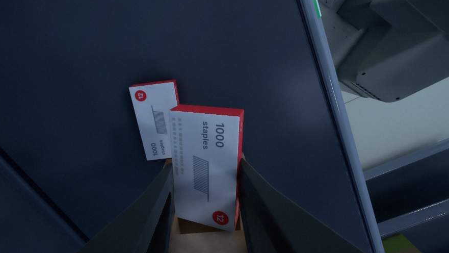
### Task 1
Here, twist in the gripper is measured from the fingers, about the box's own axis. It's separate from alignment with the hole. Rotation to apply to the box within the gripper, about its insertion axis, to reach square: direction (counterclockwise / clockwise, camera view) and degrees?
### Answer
counterclockwise, 20°
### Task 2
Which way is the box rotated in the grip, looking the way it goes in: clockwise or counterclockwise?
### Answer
clockwise
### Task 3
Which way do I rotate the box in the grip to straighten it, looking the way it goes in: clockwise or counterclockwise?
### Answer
counterclockwise
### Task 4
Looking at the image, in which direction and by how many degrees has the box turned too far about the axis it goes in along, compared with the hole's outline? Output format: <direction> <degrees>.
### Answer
clockwise 18
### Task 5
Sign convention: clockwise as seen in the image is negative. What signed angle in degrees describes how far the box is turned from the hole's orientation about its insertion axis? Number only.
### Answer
-18
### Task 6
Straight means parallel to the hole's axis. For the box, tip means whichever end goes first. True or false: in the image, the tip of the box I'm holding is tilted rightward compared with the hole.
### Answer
False
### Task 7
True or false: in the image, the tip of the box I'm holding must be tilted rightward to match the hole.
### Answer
True
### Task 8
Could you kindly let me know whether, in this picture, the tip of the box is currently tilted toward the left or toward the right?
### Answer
The tip is tilted toward the left.
